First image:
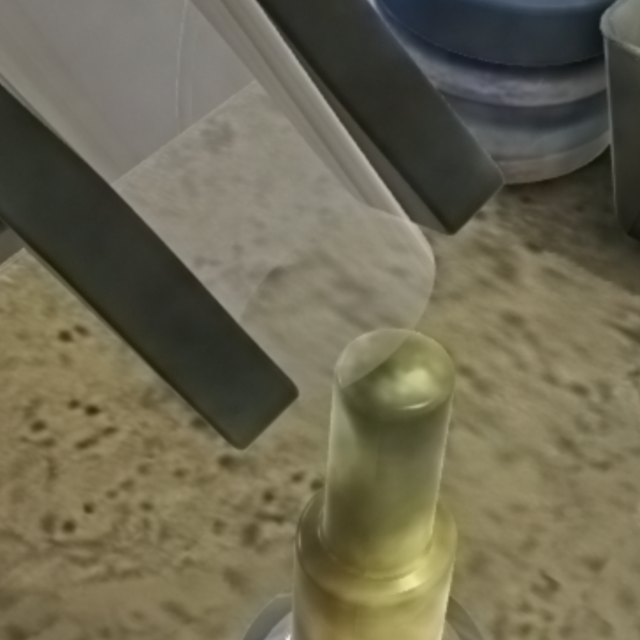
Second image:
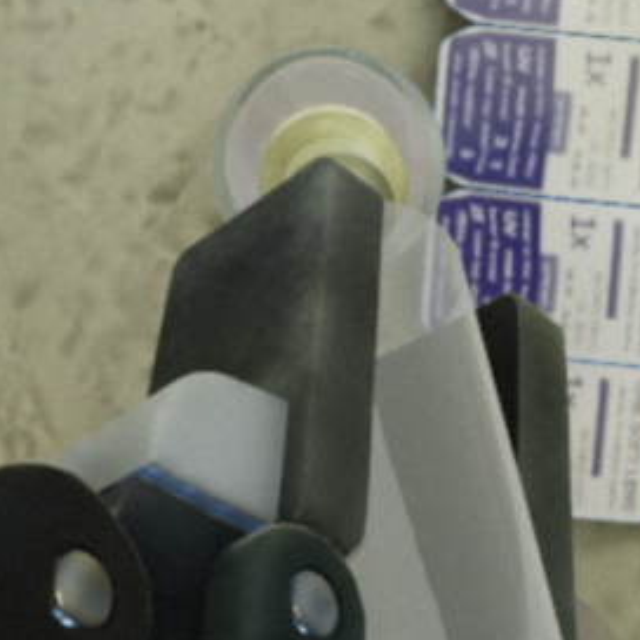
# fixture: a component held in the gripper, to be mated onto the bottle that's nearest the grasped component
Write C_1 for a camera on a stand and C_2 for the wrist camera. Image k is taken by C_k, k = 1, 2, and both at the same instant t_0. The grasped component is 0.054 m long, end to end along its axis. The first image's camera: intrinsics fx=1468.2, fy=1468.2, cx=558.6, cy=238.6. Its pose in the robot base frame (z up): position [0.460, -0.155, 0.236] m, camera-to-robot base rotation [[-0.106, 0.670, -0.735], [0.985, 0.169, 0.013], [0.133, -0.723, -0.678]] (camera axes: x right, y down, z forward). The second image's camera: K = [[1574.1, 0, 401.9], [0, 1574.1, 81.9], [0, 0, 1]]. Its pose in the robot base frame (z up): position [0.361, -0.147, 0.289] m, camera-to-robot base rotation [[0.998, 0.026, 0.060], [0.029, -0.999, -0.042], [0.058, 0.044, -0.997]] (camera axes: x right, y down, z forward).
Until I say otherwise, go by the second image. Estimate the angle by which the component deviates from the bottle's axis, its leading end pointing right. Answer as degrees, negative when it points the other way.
-5
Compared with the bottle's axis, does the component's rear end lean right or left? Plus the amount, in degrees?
right, 5°
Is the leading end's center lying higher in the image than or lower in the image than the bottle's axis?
lower
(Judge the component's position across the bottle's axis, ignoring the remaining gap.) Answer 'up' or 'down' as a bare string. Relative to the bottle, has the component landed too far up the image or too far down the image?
down
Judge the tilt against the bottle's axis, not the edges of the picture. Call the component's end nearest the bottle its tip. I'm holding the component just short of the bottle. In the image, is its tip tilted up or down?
Up
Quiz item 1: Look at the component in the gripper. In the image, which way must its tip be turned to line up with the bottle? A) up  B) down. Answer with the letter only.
B
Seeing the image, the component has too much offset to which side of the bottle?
The right
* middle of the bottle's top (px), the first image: [396, 368]
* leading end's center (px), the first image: [333, 305]
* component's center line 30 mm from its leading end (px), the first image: [150, 74]
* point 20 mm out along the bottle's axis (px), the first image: [409, 219]
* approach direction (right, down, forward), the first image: [-0.13, 0.72, 0.68]
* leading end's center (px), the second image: [355, 284]
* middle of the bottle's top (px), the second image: [338, 210]
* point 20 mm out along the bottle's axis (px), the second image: [342, 237]
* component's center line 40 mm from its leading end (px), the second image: [413, 617]
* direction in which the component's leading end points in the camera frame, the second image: [-0.13, -0.53, 0.84]
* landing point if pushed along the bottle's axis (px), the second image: [353, 269]
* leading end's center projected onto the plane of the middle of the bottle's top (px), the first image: [330, 370]
